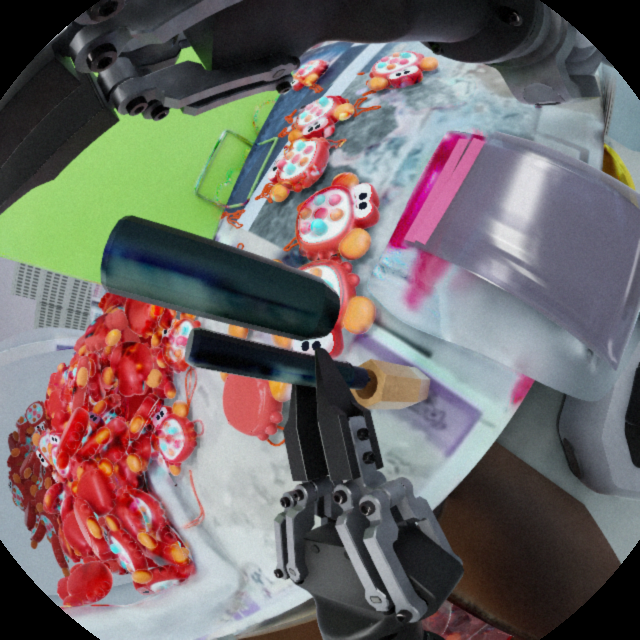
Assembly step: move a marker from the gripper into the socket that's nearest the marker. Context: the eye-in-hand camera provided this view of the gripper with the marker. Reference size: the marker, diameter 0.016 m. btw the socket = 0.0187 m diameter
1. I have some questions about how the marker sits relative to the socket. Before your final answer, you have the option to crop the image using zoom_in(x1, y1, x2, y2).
zoom_in(280, 280, 440, 440)
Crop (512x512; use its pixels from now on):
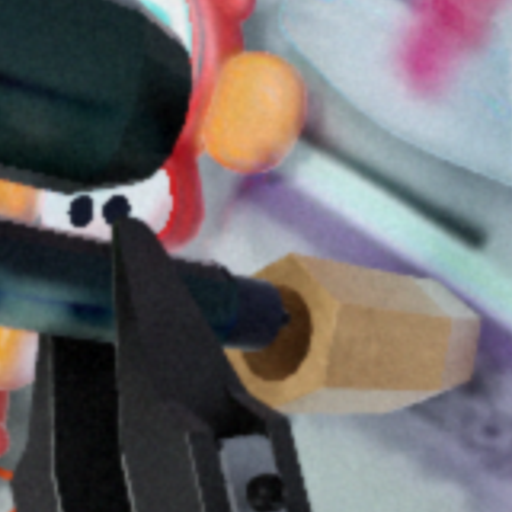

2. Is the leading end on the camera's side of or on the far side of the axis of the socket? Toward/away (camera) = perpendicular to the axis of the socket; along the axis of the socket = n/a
camera's side

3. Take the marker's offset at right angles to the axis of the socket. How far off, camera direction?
4.6 mm too close to the camera.

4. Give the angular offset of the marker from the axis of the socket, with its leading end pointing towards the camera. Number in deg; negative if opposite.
-1
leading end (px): [287, 319]
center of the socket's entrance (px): [274, 333]
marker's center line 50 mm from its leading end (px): [62, 282]
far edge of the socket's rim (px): [239, 328]
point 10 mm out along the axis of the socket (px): [237, 329]
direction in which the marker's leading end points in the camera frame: [0.77, 0.25, 0.59]
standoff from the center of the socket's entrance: 2.1 mm
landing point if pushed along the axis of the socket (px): [294, 320]
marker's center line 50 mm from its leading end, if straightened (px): [57, 286]
